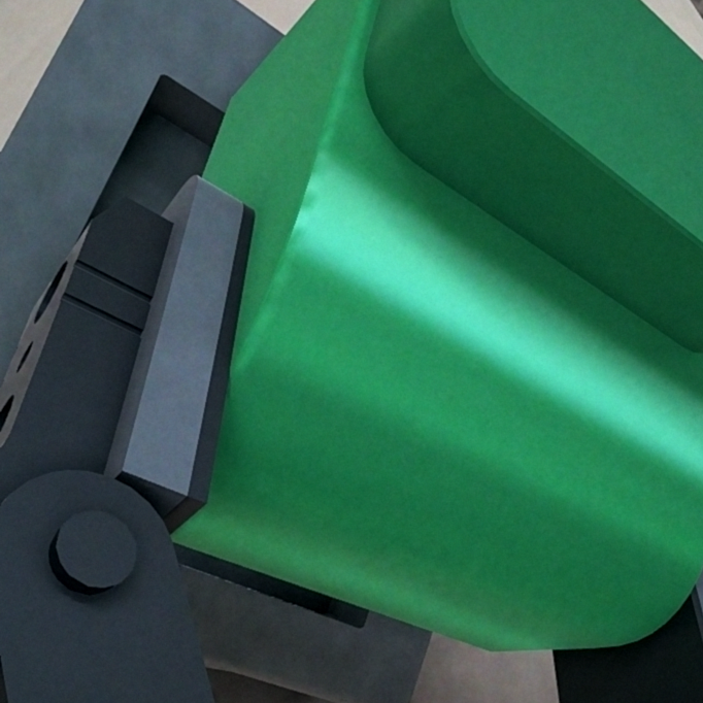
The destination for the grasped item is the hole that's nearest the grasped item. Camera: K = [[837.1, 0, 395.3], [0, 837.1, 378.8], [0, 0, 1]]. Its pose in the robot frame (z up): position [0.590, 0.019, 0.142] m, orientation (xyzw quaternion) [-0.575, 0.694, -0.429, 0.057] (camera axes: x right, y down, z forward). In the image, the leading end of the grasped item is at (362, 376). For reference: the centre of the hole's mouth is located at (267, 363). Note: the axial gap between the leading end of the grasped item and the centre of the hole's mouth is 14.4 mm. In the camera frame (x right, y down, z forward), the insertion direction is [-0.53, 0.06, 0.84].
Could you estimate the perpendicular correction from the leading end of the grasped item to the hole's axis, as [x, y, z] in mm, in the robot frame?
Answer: [2.0, 8.5, 1.6]
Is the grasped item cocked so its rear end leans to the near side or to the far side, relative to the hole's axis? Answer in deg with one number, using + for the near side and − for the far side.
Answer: -8
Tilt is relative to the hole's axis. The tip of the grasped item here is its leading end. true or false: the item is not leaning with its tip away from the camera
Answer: true
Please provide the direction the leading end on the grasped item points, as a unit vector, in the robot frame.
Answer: [0.43, 0.10, -0.90]
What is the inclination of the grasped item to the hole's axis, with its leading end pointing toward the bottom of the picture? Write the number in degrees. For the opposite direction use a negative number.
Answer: 11
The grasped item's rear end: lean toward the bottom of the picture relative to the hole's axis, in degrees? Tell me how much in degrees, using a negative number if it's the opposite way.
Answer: -11
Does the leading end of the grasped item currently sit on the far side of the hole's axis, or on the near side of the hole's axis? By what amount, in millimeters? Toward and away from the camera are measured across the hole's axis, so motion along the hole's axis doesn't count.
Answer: far side, 8 mm
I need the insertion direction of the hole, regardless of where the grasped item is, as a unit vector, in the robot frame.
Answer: [0.61, 0.00, -0.79]
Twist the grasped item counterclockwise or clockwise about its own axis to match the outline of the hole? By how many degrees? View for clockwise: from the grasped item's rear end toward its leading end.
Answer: clockwise, 1°
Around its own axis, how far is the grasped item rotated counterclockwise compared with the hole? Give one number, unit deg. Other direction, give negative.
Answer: 1
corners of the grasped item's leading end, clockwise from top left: (230, 96), (537, 294), (493, 653), (77, 510)
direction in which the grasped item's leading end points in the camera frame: [-0.60, 0.27, 0.75]
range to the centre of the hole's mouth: 12.9 cm
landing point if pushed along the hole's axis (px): (317, 382)
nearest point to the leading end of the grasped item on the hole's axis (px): (308, 355)
